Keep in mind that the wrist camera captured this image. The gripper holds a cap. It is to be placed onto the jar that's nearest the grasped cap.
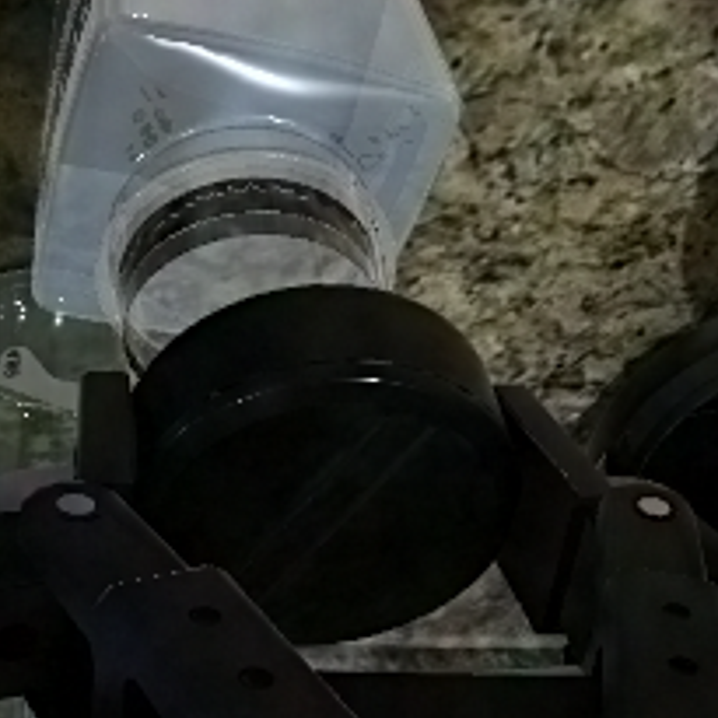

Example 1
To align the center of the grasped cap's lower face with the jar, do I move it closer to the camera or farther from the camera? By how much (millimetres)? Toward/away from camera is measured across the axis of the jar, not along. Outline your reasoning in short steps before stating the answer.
Leading end at [309, 432], jar at [254, 336]
Gap along the axis ≈ 34.0 mm
Pushed straight on, it lands at [285, 278]
Its miss has a component of 53.3 px closer to the camera
Scale that way ≈ 4.26 px/mm
Offset = 53.3 / 4.26 = 12.5 mm
So: 12.5 mm farther
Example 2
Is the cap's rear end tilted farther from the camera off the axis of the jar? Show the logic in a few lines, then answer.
Leading end at [309, 432]
10 mm back along its center line: [318, 481]
If it were straight, that would be at [317, 486]
The difference has a component of 4.2 px closer to the camera
At about 4.34 px/mm, that's 4.2 / 4.34 = 1.0 mm
Its rear end leans asin(1.0 / 10) = 6° that way, so its leading end points farther from the camera
So: No
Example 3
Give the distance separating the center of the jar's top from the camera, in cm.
20.2 cm
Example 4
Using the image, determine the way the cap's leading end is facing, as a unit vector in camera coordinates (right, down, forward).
[-0.01, -0.65, 0.76]
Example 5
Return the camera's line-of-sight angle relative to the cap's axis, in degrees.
44
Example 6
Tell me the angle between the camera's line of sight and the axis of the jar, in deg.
45
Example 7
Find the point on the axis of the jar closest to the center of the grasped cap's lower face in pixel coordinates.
[273, 490]
